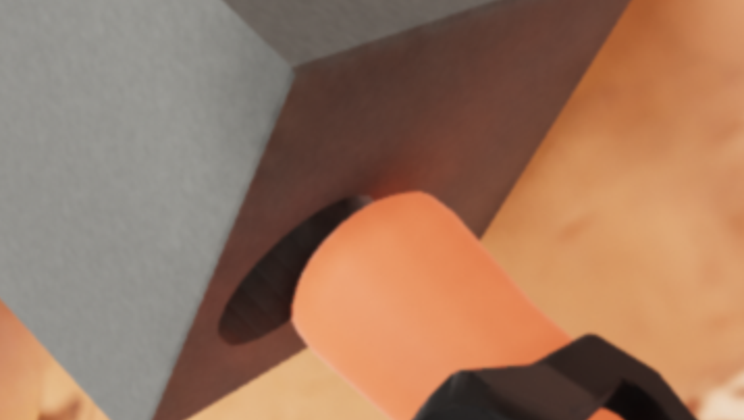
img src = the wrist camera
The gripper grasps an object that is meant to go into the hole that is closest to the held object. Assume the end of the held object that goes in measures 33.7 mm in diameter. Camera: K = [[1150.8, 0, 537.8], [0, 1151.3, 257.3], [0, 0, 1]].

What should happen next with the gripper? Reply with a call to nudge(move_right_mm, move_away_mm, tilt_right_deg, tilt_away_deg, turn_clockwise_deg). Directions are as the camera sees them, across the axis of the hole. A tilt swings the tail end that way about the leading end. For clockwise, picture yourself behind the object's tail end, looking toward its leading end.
nudge(-8.9, -5.3, 0, 9, 0)
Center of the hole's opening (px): (299, 271)
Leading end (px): (360, 258)
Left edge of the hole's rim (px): (224, 344)
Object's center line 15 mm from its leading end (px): (416, 314)
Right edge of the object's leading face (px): (424, 196)
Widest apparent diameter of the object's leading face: 180 px
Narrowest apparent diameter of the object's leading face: 80 px
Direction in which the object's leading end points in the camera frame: [-0.69, -0.63, 0.34]
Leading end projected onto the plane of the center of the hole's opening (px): (344, 242)
